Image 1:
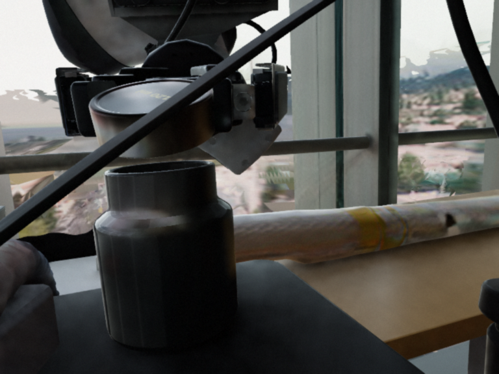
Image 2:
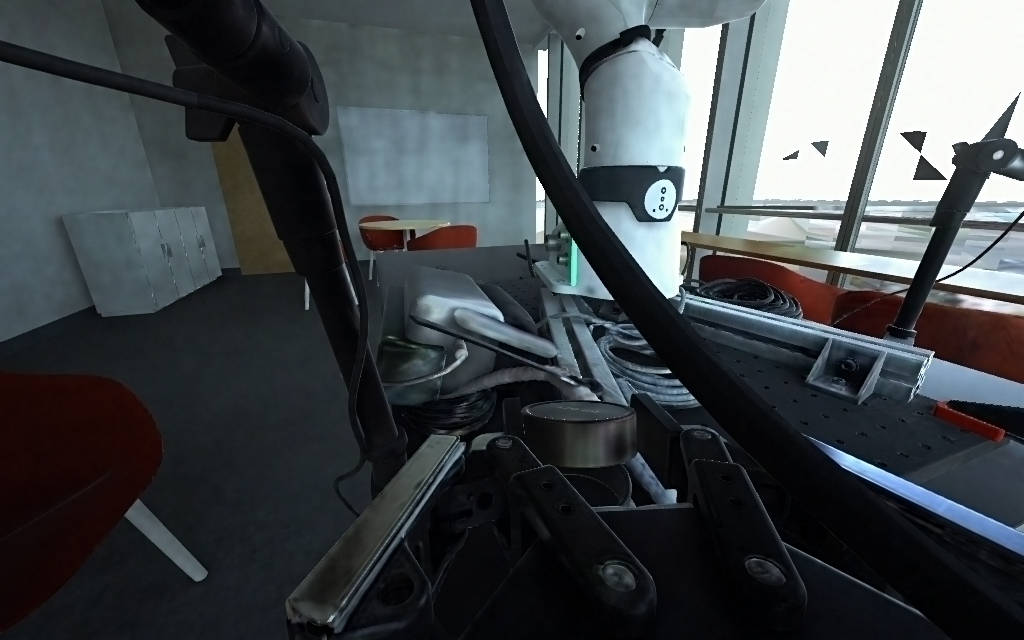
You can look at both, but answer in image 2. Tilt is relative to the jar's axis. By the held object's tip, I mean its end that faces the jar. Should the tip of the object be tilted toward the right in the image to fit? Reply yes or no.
no

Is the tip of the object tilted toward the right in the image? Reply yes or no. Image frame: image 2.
yes

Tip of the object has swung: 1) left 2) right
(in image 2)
2

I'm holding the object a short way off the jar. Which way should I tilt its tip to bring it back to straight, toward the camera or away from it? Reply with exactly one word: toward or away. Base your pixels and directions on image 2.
away

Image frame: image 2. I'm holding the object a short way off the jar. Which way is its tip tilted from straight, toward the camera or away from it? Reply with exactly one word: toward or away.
toward
